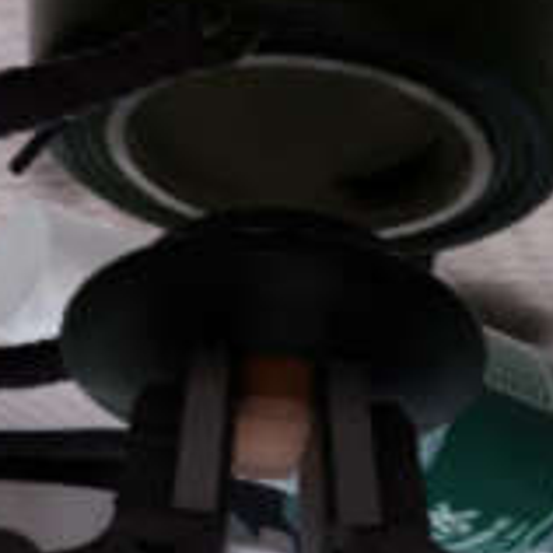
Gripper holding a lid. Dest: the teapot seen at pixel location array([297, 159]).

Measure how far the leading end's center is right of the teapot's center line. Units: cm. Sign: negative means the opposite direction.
-0.10
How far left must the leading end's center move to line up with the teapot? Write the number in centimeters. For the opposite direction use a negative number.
-0.10
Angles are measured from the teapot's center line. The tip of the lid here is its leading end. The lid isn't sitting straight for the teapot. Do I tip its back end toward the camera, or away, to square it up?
Away
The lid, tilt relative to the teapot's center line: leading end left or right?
left
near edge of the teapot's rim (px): (308,67)
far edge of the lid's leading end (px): (270,359)
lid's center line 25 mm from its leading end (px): (267,438)
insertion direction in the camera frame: [0.10, -0.92, 0.38]
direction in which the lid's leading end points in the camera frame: [0.06, -0.85, 0.53]
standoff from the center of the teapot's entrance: 2.18 cm
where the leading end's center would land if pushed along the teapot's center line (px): (291,158)
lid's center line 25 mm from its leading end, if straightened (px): (259,449)
